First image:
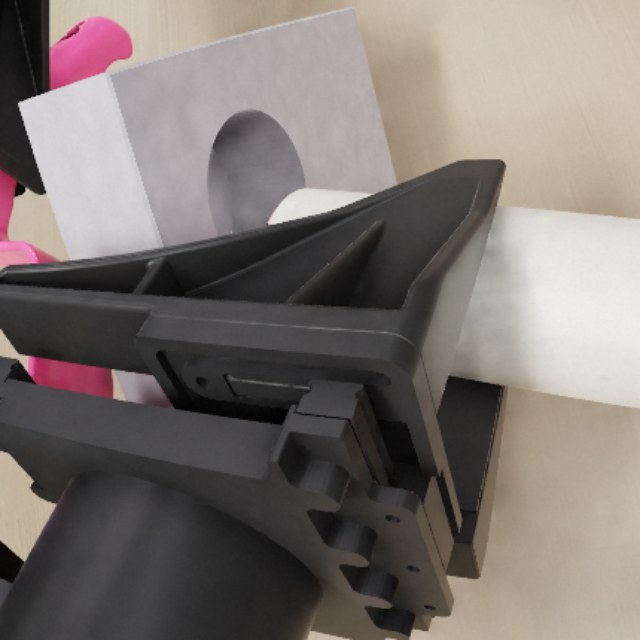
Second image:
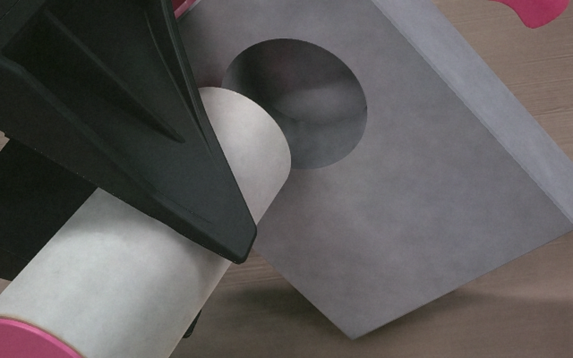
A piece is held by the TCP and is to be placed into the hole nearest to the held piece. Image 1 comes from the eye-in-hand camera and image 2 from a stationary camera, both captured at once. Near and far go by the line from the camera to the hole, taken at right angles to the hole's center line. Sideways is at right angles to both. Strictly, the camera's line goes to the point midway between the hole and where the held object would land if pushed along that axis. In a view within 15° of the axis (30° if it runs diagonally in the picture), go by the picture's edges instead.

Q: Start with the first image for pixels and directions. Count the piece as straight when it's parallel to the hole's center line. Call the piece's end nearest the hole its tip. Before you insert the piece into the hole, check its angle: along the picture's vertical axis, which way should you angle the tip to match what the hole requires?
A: Down
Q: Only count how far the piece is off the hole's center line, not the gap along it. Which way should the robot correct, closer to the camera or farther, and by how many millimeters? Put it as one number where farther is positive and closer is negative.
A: -1 mm
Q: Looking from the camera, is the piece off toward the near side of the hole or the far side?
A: Far side
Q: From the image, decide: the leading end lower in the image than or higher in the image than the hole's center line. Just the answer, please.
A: lower
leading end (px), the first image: [297, 265]
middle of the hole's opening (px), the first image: [262, 193]
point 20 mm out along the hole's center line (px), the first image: [323, 185]
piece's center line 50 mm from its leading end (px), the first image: [469, 290]
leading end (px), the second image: [231, 141]
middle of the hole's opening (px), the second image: [292, 107]
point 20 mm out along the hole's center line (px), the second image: [276, 141]
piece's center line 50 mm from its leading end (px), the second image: [151, 243]
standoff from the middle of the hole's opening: 9 mm
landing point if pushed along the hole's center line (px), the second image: [239, 127]
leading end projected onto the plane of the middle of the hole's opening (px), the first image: [272, 267]
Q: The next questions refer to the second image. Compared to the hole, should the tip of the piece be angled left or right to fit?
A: Left.
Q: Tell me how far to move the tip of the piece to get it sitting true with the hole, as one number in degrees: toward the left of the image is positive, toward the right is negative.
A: 7°
